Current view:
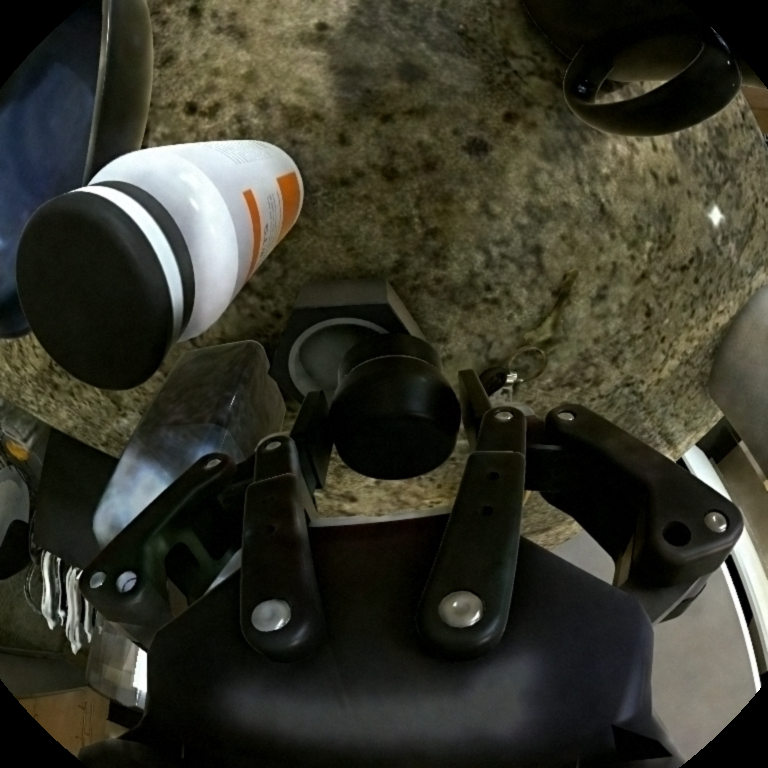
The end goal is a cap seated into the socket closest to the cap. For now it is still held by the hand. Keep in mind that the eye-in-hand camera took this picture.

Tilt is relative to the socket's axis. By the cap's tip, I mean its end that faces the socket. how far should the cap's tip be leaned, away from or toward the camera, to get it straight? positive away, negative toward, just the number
+4°
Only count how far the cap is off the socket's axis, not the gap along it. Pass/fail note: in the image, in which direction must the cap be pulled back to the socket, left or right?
Left
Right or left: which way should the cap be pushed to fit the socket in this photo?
It should be pushed to the left.
